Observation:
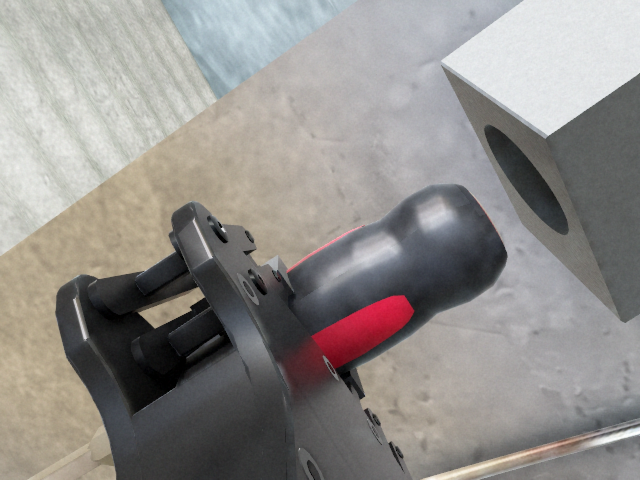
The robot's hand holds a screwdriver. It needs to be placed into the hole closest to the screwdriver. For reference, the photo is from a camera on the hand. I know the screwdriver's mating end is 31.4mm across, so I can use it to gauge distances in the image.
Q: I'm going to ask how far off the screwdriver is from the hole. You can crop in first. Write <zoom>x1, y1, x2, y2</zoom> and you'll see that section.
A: <zoom>260, 100, 640, 480</zoom>
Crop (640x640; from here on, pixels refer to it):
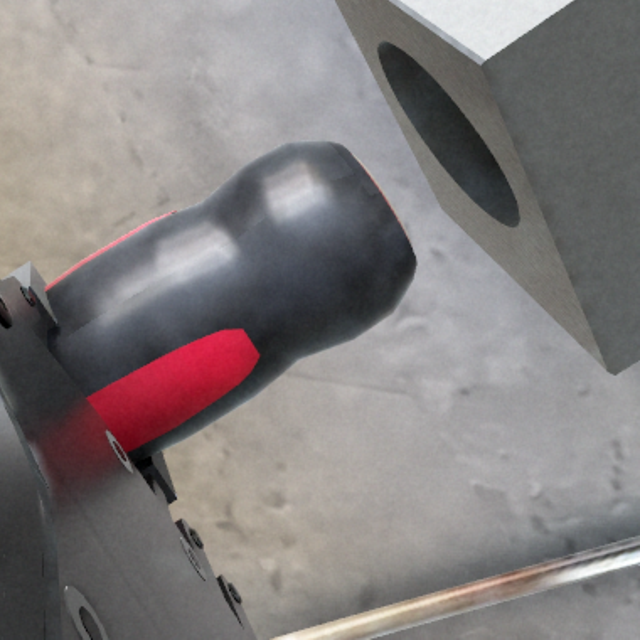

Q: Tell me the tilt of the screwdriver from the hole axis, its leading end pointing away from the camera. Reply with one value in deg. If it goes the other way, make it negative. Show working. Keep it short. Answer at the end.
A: If it were straight, the screwdriver would be seen about 83° from end-on
It's seen about 82° from end-on
Its rear end leans 83 - 82 = 1° toward the camera, so its leading end points away from the camera
=> 1

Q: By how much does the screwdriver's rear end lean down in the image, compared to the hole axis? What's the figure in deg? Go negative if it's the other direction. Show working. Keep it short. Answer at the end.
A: Leading end at x=382, y=200
50 mm back along its center line: x=101, y=368
If it were straight, that would be at x=111, y=383
The difference has a component of 17.7 px up in the image
At about 6.42 px/mm, that's 17.7 / 6.42 = 2.8 mm
Its rear end leans asin(2.8 / 50) = 3° that way, so its leading end points down in the image
=> -3

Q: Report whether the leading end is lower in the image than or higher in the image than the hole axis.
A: lower
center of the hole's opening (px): x=446, y=135
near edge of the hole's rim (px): x=468, y=118
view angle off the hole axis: 78°
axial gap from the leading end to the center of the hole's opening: 13.7 mm
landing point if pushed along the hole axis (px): x=460, y=148
